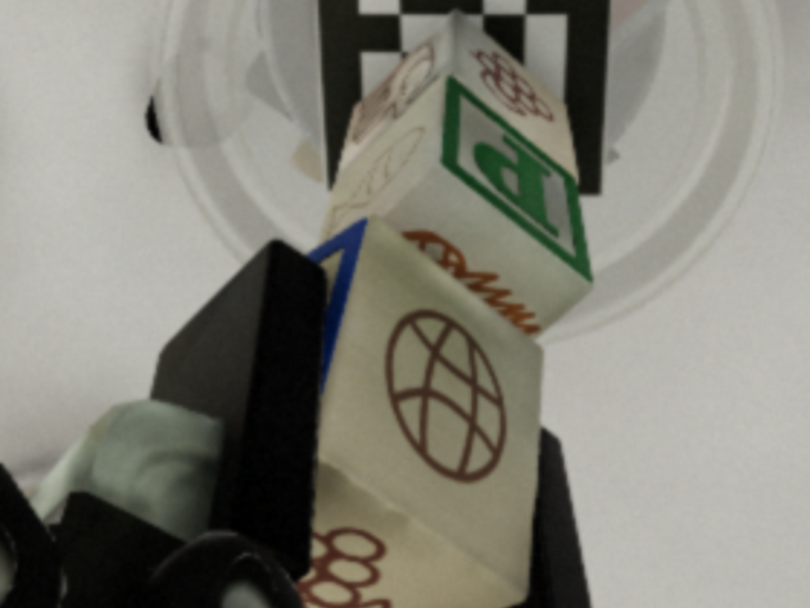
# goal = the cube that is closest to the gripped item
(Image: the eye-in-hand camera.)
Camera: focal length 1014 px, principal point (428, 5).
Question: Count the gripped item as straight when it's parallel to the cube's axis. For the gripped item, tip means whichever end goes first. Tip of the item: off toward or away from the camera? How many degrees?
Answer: Toward, 13.6°

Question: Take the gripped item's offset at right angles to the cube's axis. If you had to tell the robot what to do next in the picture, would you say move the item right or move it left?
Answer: I'd say move it right.

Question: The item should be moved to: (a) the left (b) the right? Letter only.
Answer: b

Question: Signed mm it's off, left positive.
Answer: 8.8 mm

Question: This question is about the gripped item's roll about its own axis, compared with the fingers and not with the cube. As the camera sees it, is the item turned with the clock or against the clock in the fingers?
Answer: with

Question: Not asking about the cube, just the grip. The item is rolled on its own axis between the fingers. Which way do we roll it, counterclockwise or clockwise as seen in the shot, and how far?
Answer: Counterclockwise, 2.6°

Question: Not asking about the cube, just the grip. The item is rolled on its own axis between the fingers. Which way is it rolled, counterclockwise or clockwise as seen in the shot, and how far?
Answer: Clockwise, 2.6°

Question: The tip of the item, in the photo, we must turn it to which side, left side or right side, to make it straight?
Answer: left

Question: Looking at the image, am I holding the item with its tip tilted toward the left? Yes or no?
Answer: No

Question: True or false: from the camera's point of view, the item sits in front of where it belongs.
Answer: True

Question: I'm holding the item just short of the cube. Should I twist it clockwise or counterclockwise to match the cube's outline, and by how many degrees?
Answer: Counterclockwise, 5.1 degrees.

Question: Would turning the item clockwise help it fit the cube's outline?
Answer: No.

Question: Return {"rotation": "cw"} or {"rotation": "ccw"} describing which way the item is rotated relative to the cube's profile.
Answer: {"rotation": "cw"}
